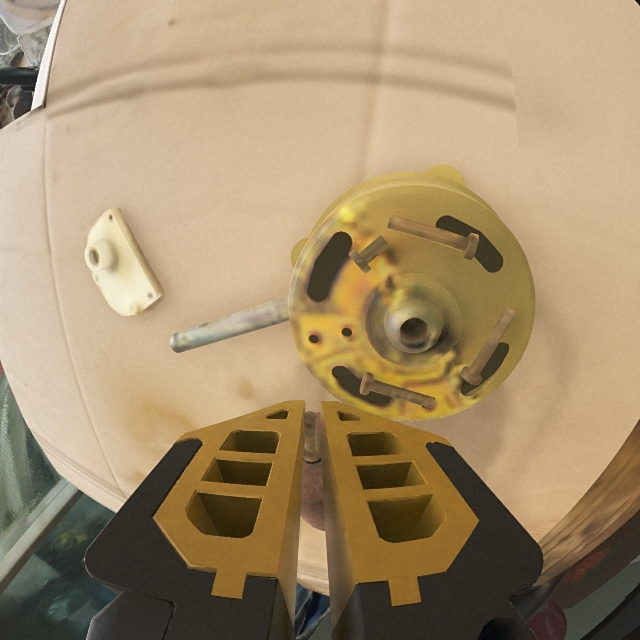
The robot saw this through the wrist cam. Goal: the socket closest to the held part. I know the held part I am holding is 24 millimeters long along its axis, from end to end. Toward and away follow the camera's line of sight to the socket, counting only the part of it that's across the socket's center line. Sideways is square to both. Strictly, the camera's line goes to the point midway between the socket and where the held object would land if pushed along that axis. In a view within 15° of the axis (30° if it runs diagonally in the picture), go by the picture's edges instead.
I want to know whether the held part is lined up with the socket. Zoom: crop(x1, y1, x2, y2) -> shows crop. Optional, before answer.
crop(250, 400, 360, 510)
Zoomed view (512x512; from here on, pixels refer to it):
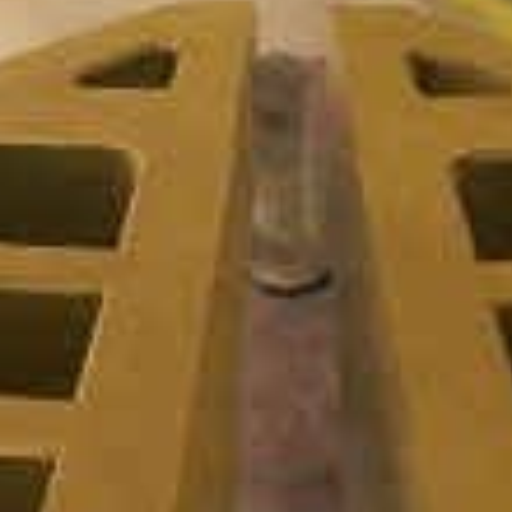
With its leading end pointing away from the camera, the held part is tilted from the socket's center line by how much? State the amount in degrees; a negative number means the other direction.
11
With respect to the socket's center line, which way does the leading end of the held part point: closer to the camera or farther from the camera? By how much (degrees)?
11° farther
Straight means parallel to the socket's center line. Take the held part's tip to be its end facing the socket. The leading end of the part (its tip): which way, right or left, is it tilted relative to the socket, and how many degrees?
Left, 11°
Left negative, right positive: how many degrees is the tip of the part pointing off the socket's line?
-11°
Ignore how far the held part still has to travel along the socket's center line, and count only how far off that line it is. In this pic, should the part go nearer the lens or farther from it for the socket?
Farther
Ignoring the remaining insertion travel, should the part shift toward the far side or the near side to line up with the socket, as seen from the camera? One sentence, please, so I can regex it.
It should shift toward the far side.
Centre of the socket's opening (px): (297, 250)
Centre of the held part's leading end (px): (287, 248)
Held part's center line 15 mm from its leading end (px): (281, 147)
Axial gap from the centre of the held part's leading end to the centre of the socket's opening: 0.48 cm
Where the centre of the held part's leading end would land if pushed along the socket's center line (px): (305, 279)
